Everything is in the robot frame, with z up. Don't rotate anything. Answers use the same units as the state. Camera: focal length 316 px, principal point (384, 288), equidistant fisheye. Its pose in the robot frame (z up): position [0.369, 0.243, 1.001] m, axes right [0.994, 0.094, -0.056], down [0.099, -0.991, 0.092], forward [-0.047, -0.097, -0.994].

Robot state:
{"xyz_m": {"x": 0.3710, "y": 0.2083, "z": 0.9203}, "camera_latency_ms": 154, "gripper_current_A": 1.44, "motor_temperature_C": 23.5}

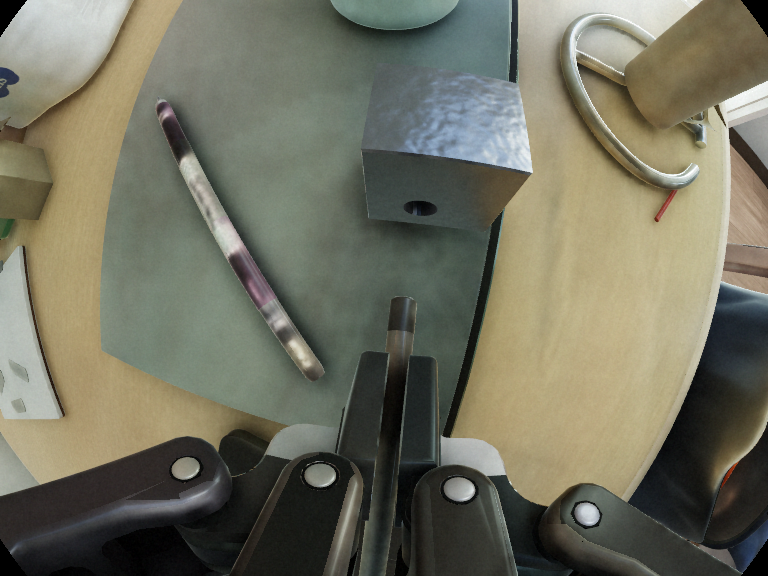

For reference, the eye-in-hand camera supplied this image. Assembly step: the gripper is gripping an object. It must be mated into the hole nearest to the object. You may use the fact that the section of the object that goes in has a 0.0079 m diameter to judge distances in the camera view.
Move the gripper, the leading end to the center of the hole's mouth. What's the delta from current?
{"x": 0.0025, "y": 0.0276, "z": -0.0037}
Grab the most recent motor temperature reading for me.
23.5 C
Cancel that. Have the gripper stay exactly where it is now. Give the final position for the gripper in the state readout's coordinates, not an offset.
{"x": 0.3710, "y": 0.2083, "z": 0.9203}
